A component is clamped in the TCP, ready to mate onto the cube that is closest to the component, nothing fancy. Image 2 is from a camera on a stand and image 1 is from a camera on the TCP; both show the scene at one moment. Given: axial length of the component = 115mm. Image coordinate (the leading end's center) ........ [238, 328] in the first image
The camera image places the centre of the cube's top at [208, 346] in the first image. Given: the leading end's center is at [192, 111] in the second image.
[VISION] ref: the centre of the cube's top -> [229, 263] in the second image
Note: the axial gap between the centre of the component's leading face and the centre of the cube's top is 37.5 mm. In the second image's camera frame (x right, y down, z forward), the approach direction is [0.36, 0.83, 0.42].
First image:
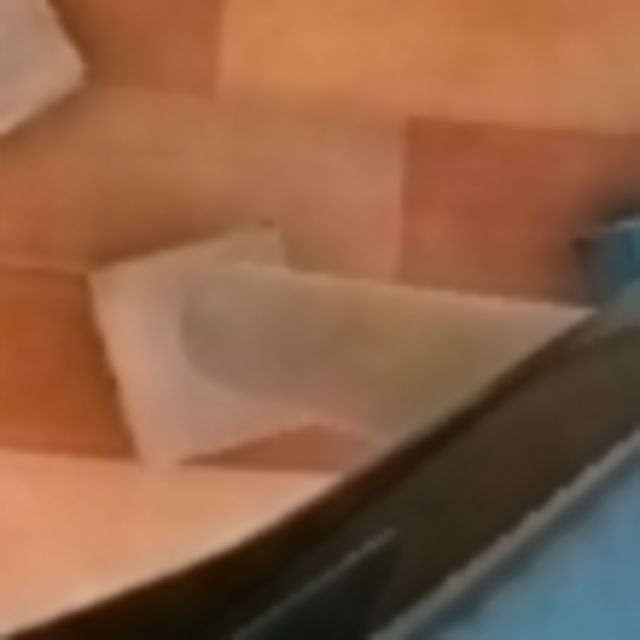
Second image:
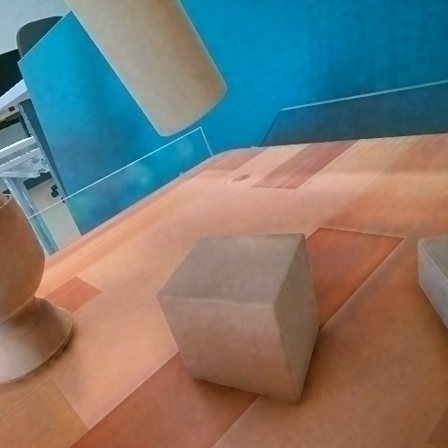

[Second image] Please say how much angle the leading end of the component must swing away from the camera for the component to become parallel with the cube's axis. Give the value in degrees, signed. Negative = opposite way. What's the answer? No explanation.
-9
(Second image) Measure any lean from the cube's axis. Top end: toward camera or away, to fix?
away
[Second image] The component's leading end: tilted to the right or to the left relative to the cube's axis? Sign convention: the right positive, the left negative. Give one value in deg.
15
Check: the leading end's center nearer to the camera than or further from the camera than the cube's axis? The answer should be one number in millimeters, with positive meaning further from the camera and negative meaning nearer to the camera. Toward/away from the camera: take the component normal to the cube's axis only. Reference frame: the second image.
-2
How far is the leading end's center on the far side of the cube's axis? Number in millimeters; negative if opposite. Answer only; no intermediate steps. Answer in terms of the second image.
-2
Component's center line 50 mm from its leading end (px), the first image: [452, 367]
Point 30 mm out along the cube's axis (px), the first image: [230, 348]
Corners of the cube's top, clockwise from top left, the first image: [82, 272], [274, 220], [334, 416], [142, 472]
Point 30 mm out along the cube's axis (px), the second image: [194, 148]
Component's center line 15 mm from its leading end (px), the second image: [148, 40]
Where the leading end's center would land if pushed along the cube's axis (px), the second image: [237, 266]
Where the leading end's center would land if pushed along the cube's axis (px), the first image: [210, 328]
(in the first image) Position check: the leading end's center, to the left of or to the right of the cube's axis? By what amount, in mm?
0 mm
